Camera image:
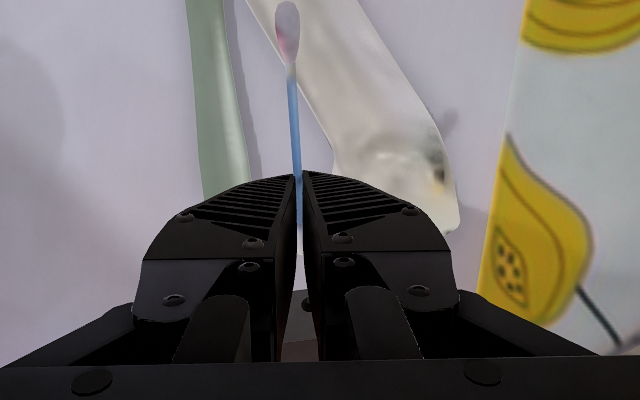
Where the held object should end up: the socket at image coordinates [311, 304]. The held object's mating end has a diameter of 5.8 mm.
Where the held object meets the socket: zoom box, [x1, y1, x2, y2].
[220, 190, 400, 370]
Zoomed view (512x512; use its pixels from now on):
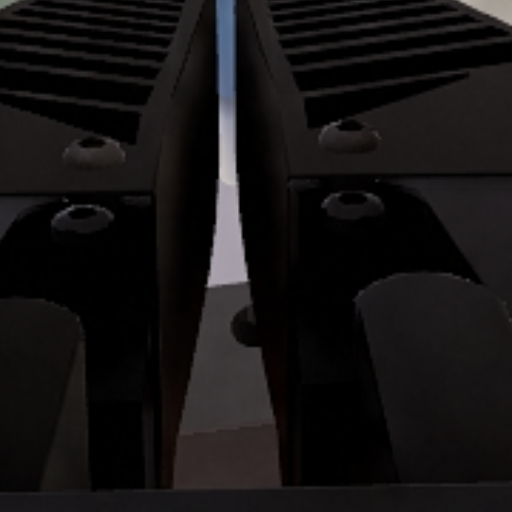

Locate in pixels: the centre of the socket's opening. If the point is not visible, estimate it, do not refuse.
[259, 324]

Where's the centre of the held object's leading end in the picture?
[236, 178]

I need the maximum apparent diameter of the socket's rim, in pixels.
58 px

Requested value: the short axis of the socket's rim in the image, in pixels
44 px

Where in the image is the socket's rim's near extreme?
[263, 346]

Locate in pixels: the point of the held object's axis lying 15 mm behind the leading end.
[229, 83]

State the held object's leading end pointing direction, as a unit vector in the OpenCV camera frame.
[0.03, 0.75, 0.66]

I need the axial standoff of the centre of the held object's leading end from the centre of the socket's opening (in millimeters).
16.5 mm

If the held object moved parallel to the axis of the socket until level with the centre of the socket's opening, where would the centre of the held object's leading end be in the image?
[255, 276]

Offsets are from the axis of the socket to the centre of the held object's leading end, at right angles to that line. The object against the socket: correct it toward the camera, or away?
toward the camera

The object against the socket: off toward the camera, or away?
away

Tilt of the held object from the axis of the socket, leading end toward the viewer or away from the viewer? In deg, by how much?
Away, 5°

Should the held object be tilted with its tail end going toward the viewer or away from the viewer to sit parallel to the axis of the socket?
Away
